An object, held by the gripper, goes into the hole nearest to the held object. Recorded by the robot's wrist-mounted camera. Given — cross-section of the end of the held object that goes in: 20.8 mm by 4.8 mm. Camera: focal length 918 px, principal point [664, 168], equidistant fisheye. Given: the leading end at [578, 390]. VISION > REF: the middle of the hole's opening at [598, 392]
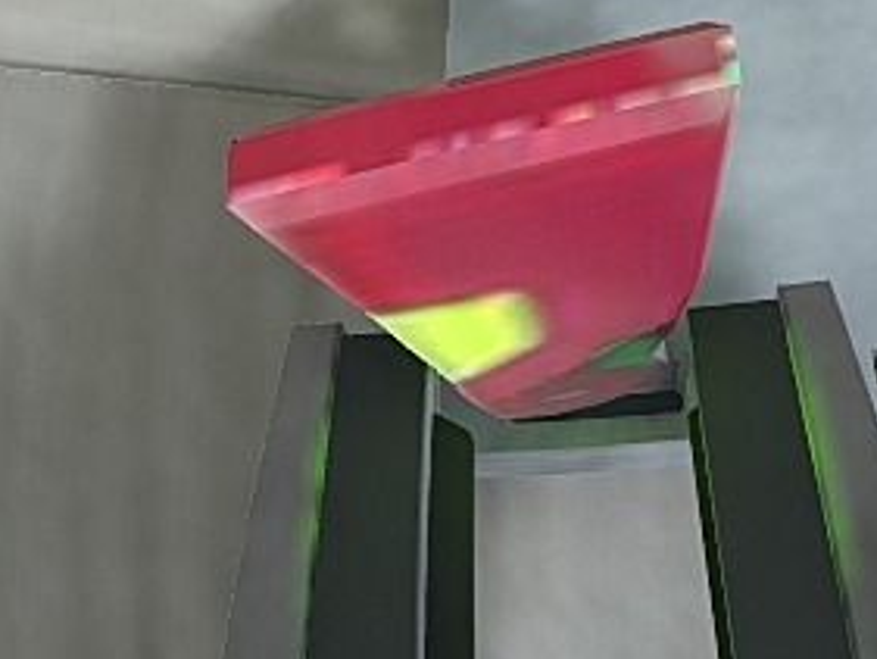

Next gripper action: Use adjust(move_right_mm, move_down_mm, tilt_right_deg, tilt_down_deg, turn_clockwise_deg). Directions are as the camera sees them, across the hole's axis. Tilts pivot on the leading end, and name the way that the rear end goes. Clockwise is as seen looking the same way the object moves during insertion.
adjust(2.1, -0.5, 0, -3, 11)
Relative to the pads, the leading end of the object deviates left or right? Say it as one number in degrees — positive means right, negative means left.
-1
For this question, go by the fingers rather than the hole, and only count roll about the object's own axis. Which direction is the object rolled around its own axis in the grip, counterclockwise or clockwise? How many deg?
counterclockwise, 10°
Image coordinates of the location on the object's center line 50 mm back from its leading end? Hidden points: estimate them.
[526, 263]
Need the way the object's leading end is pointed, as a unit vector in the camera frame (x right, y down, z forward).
[-0.02, 0.39, 0.92]
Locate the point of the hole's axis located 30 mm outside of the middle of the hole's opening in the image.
[581, 319]
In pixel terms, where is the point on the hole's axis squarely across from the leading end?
[596, 386]
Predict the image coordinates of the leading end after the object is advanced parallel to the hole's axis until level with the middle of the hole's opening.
[580, 396]
